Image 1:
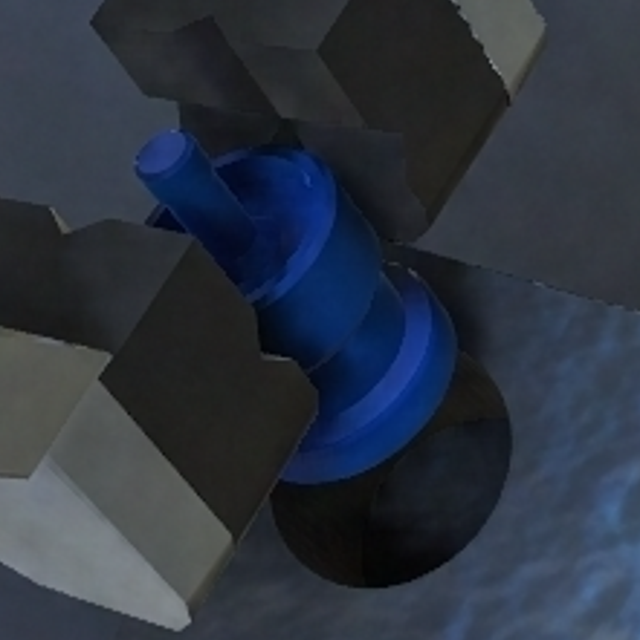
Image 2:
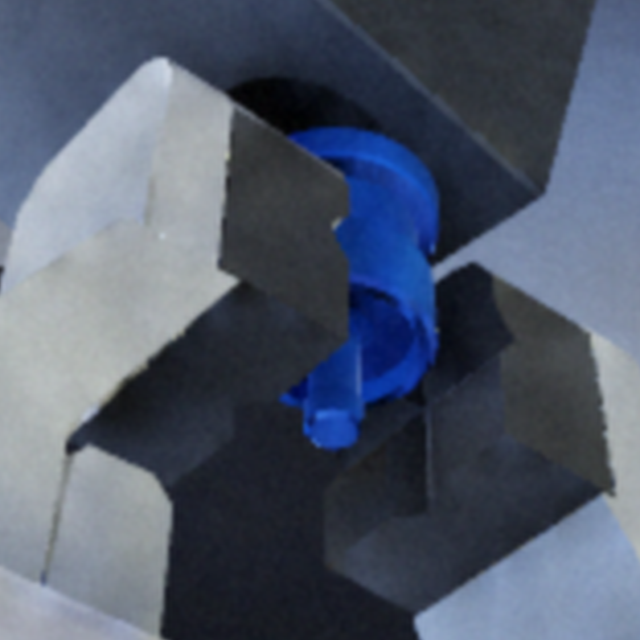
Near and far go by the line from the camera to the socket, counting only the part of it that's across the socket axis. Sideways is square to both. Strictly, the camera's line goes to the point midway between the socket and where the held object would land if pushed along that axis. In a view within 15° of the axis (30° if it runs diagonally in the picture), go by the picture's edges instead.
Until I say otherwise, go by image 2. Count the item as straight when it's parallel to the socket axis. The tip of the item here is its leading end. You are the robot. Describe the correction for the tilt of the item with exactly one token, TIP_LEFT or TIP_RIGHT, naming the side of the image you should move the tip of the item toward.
TIP_RIGHT

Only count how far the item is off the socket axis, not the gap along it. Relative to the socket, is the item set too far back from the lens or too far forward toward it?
Too far forward toward the lens, 1.3 mm.

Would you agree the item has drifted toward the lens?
Yes

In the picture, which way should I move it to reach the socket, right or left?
left
